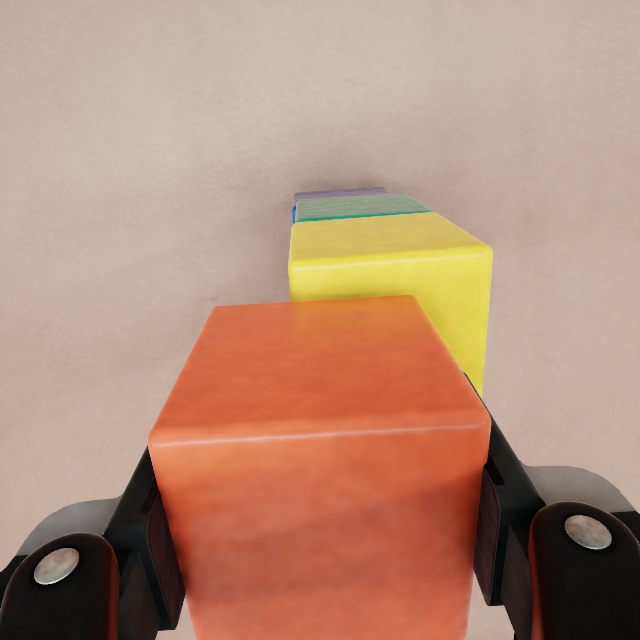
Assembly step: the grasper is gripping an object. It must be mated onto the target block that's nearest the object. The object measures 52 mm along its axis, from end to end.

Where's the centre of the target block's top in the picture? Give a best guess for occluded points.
(392, 345)
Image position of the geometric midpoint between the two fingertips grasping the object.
(320, 412)
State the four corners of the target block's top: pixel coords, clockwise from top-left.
(287, 263), (495, 247), (482, 416), (304, 430)
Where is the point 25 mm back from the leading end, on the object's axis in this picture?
(322, 449)
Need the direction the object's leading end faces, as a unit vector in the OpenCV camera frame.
[-0.03, -0.40, 0.92]
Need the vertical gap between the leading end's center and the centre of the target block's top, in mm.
2
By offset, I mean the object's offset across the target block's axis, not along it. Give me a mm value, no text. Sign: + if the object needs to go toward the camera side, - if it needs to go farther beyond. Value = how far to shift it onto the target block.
6
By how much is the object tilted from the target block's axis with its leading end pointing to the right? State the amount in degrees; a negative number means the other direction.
1
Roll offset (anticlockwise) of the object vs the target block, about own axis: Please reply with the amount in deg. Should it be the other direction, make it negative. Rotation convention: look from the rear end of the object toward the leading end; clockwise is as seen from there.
-1
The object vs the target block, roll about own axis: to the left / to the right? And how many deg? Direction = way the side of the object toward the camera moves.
1° right
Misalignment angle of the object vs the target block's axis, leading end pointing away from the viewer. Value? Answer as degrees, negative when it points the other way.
0
